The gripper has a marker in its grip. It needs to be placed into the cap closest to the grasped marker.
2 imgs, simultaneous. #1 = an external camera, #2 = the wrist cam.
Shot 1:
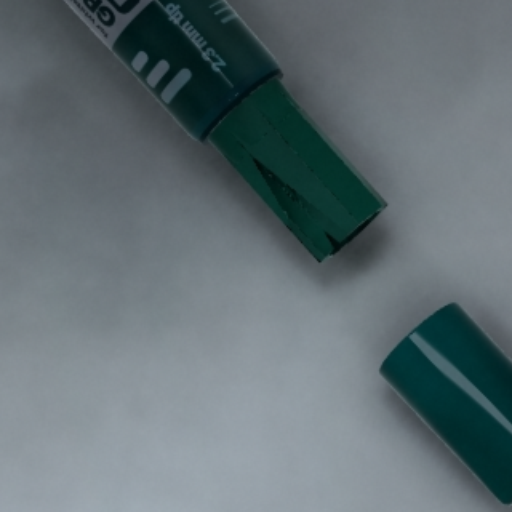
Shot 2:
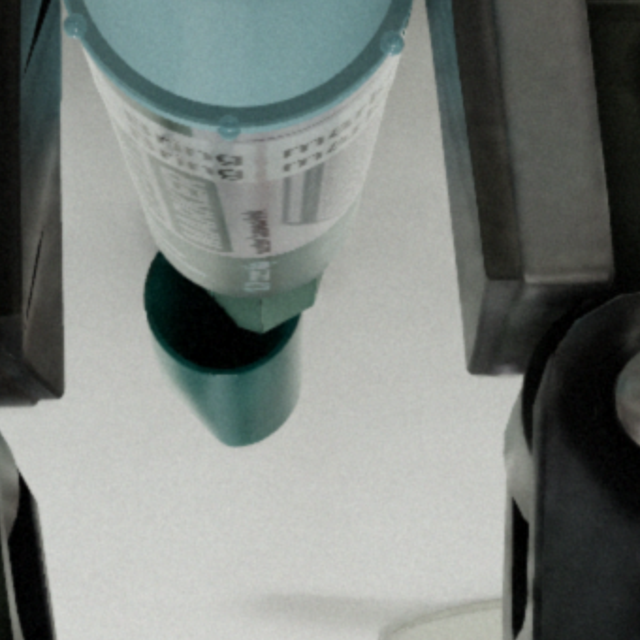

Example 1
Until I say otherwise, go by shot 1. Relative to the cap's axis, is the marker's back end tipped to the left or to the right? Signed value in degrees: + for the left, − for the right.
-1

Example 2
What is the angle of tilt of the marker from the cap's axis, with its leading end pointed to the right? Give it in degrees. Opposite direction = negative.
-1

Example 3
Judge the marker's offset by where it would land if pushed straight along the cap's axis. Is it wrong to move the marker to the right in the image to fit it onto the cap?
Yes

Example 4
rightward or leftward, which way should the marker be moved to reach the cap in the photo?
leftward

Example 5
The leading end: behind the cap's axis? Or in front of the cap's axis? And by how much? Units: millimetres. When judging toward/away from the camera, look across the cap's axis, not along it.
2.4 mm in front

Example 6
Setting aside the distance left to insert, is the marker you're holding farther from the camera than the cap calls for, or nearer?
Nearer

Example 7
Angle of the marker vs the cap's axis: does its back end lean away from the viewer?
No
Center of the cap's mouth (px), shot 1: x=418, y=337
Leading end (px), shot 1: x=353, y=233
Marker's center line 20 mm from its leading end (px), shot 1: x=276, y=146
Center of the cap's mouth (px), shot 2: x=224, y=294
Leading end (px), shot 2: x=253, y=256
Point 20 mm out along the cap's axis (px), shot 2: x=218, y=230
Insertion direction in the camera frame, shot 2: [0.04, 0.53, 0.85]
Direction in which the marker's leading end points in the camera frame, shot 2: [0.04, 0.39, 0.92]
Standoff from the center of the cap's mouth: 20.3 mm
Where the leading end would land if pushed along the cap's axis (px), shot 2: x=257, y=319
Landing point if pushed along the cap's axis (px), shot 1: x=434, y=319
